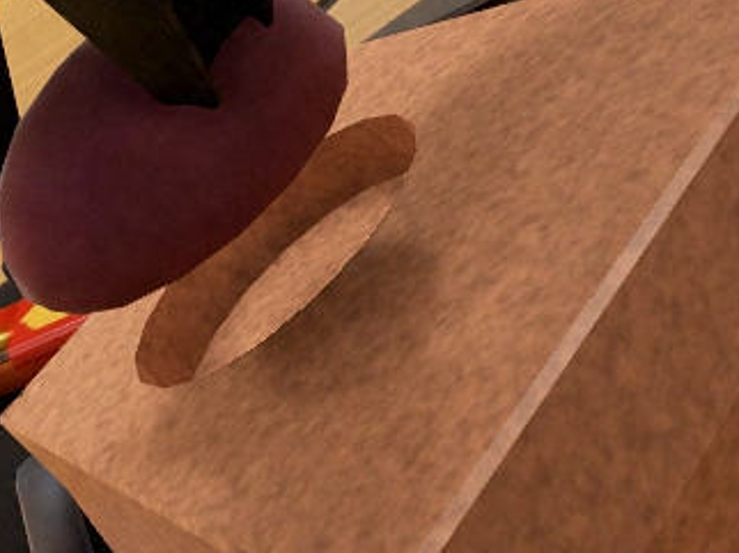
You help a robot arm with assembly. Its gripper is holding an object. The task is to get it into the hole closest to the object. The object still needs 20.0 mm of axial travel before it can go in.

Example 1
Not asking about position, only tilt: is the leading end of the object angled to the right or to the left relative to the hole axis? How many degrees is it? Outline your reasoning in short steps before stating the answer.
Leading end at [194, 167]
10 mm back along its center line: [130, 93]
If it were straight, that would be at [125, 93]
The difference has a component of 3.0 px to the right
At about 10.51 px/mm, that's 3.0 / 10.51 = 0.3 mm
Its rear end leans asin(0.3 / 10) = 2° that way, so its leading end points to the left
=> 2° left
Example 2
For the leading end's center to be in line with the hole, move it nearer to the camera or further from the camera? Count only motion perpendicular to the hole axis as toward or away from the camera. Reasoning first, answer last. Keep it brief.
Leading end at [194, 167], hole at [272, 242]
Gap along the axis ≈ 20.0 mm
Pushed straight in, it lands at [325, 309]
Its miss has a component of 84.4 px nearer to the camera
Scale that way ≈ 3.17 px/mm
Offset = 84.4 / 3.17 = 26.6 mm
=> Further
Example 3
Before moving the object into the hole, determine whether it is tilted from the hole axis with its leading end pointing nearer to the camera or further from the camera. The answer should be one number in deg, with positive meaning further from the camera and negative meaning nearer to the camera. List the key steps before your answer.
If it were straight, the object would be seen about 76° from end-on
It's seen about 68° from end-on
Its rear end leans 76 - 68 = 8° nearer to the camera, so its leading end points further from the camera
=> 8
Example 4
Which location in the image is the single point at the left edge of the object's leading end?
[41, 303]
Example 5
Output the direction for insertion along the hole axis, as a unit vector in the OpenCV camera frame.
[0.65, 0.74, 0.17]
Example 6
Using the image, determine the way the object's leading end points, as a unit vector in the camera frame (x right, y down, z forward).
[0.60, 0.74, 0.30]
